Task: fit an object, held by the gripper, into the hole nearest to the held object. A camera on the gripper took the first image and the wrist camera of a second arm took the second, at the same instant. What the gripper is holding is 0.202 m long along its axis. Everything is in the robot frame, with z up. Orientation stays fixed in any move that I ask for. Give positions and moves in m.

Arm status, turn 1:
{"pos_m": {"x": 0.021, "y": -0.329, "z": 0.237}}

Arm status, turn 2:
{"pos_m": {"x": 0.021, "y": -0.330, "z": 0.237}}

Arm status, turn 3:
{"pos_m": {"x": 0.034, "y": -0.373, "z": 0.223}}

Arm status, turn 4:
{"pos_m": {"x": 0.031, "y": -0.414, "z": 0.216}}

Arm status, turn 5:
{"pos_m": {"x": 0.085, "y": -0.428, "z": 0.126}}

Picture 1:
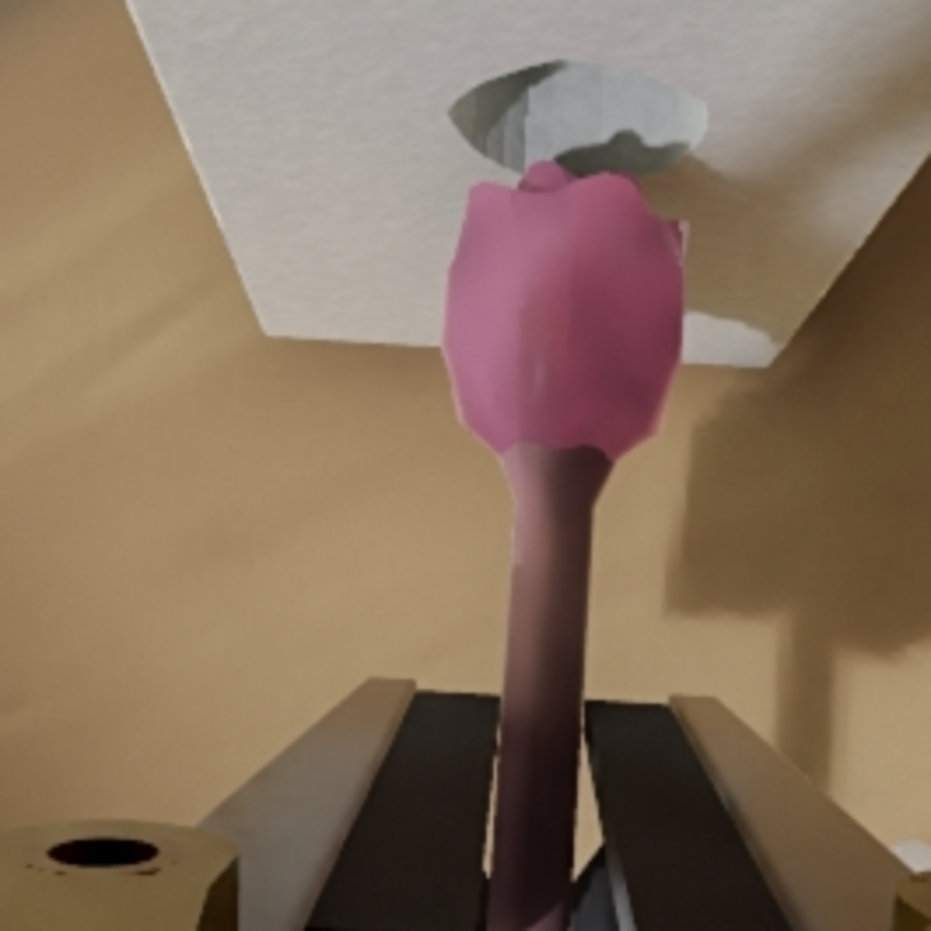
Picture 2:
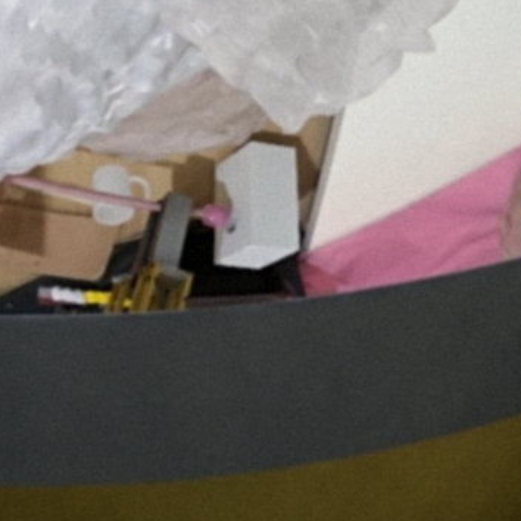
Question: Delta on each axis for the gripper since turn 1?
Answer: {"x": 0.064, "y": -0.099, "z": -0.111}
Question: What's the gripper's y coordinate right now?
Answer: -0.428
